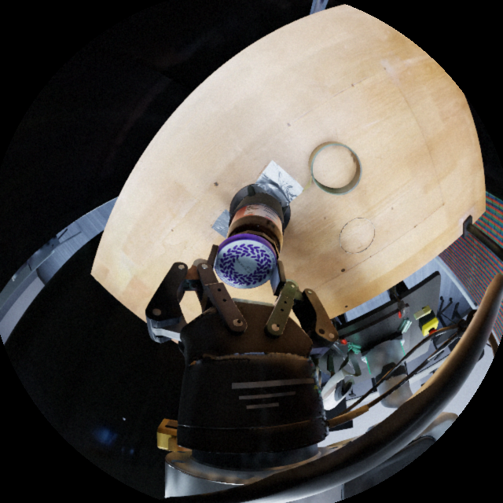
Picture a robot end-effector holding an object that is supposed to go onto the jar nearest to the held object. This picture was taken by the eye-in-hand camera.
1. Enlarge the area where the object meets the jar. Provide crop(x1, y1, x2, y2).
crop(190, 200, 310, 320)
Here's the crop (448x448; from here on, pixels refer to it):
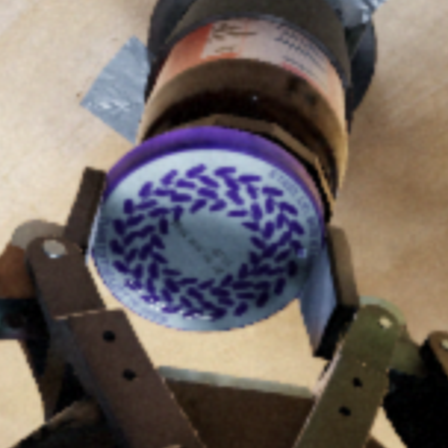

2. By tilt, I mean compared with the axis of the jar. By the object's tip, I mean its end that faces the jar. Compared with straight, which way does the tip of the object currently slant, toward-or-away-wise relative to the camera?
Away from the camera

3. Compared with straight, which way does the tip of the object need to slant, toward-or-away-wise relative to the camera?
Toward the camera

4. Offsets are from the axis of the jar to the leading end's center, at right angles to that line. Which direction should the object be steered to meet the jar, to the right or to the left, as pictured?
It should be steered to the right.

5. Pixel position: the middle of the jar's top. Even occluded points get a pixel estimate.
(229, 215)

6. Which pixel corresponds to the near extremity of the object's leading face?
(226, 126)

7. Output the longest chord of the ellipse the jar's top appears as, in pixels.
201 px

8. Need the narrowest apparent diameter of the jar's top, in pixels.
162 px

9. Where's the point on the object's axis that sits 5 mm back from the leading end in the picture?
(207, 240)

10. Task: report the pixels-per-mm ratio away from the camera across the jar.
2.8

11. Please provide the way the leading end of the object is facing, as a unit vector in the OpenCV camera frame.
[-0.05, -0.54, 0.84]

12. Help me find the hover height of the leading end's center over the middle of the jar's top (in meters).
0.0080 m

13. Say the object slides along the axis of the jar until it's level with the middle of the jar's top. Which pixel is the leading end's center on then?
(210, 214)

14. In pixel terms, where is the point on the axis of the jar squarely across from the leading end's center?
(226, 231)
